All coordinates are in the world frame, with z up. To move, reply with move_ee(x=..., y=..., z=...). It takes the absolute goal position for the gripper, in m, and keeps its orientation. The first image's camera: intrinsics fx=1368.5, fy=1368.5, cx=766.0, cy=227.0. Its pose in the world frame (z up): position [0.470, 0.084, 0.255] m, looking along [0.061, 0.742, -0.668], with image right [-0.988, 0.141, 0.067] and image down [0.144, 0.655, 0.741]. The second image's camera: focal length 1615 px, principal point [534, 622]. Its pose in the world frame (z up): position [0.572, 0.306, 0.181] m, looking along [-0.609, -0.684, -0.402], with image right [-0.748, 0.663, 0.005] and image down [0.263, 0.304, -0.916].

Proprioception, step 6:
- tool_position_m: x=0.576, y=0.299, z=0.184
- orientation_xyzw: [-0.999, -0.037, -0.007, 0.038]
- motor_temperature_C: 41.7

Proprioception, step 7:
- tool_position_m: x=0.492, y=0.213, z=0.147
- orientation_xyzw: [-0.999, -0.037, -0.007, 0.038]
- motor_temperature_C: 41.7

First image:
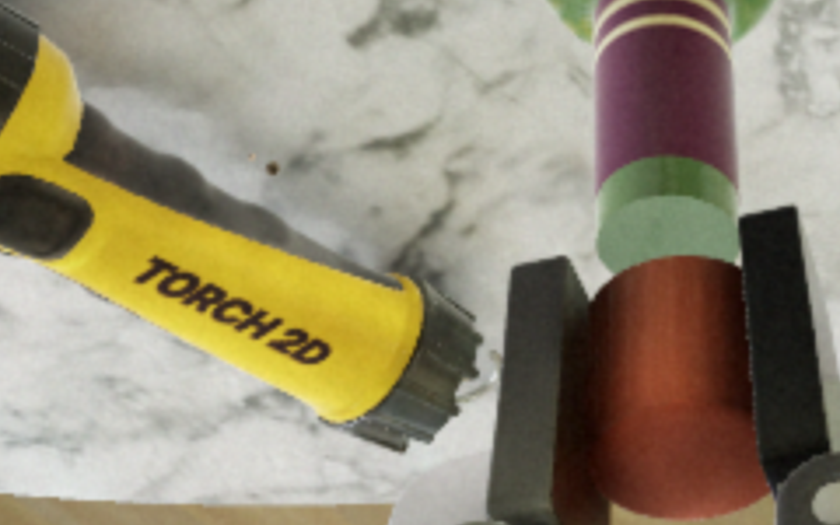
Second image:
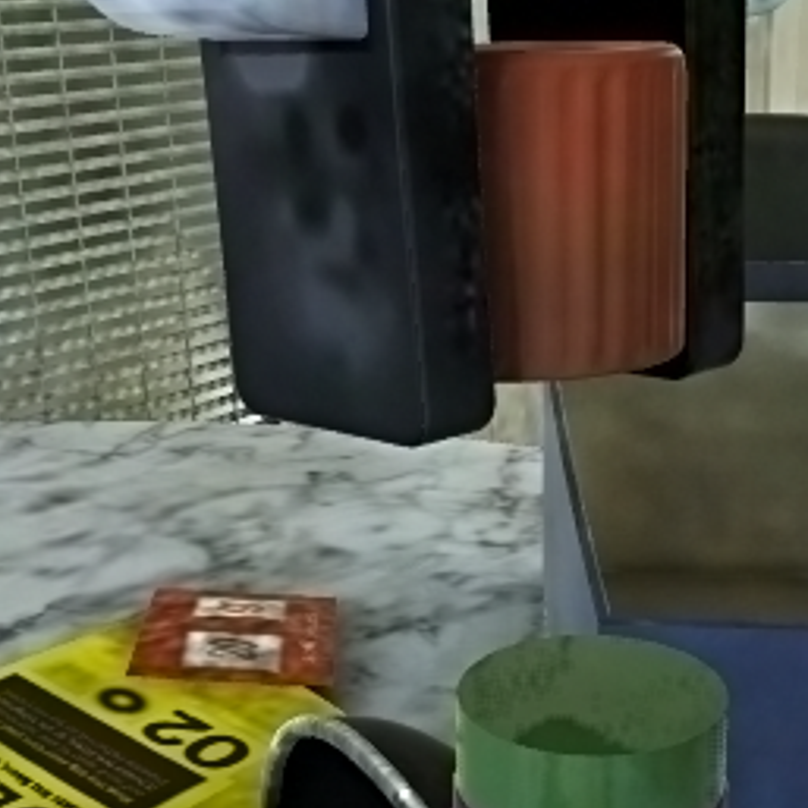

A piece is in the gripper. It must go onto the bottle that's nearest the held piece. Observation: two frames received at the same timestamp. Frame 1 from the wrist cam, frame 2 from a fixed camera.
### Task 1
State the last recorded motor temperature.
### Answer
41.7 C
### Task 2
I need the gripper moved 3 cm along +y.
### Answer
move_ee(x=0.492, y=0.243, z=0.147)
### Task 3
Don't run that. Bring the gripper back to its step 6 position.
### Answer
move_ee(x=0.576, y=0.299, z=0.184)
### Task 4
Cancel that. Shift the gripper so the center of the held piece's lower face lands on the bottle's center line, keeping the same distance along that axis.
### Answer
move_ee(x=0.496, y=0.225, z=0.147)
